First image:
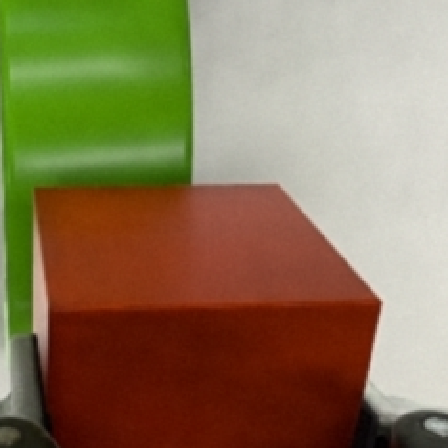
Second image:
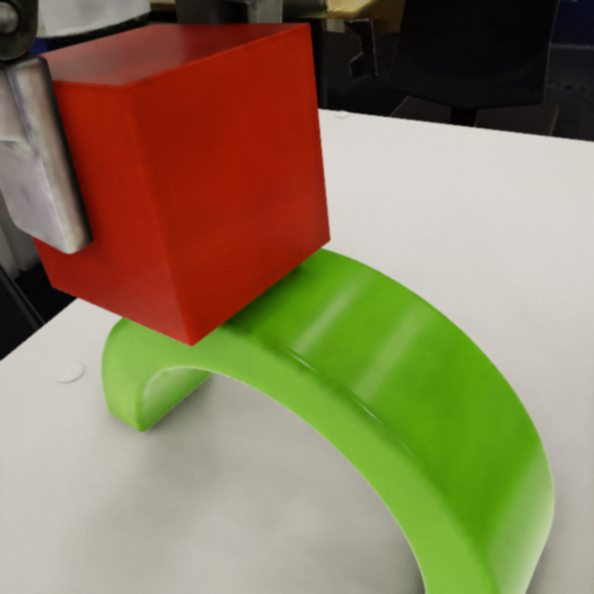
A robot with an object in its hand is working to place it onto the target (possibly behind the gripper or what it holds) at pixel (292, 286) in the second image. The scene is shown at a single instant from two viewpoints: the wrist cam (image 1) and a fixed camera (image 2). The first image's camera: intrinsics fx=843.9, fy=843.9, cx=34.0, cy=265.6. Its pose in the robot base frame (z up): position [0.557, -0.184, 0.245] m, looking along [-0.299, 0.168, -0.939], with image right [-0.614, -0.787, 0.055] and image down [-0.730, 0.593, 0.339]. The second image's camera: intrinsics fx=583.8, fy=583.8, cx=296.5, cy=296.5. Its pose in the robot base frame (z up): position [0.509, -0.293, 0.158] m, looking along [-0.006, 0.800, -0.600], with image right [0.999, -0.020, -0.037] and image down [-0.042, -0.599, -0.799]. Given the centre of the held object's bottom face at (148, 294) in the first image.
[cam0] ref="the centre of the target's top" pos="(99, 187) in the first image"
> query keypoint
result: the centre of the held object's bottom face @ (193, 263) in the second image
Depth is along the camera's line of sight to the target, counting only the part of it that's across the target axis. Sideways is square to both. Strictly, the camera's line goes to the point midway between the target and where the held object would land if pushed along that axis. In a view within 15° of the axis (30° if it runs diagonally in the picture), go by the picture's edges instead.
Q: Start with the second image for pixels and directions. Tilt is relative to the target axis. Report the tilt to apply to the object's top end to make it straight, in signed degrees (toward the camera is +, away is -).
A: +4°

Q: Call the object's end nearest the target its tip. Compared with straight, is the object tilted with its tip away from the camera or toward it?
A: It's tilted with its tip toward the camera.

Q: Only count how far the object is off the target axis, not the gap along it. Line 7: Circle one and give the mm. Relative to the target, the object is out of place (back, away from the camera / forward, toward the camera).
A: Back, away from the camera, 8.3 mm

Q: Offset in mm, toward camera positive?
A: -8.3 mm

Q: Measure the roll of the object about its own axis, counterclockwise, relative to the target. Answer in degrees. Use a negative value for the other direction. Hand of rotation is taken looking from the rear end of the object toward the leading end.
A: -1

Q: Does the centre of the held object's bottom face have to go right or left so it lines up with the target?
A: Right

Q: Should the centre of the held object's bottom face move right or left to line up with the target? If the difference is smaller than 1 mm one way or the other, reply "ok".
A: Right

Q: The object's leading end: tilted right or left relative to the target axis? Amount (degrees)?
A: Right, 4 degrees
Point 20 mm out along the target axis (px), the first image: (112, 213)
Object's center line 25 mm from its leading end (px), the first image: (170, 354)
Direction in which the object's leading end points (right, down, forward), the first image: [-0.04, -0.43, 0.90]
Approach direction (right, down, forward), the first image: [-0.05, -0.34, 0.94]
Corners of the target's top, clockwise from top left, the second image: (201, 312), (298, 237), (375, 262), (283, 349)
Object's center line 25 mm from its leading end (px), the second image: (171, 169)
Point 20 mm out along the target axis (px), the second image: (288, 215)
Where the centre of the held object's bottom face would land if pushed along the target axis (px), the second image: (196, 278)
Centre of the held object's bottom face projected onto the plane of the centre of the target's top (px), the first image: (145, 286)

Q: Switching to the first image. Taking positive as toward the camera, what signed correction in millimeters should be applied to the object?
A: +25.3 mm

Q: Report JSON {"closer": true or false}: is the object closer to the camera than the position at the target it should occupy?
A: {"closer": false}

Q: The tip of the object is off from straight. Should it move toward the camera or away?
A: away

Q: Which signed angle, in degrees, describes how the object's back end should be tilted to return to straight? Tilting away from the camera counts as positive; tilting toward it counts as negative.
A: -5°
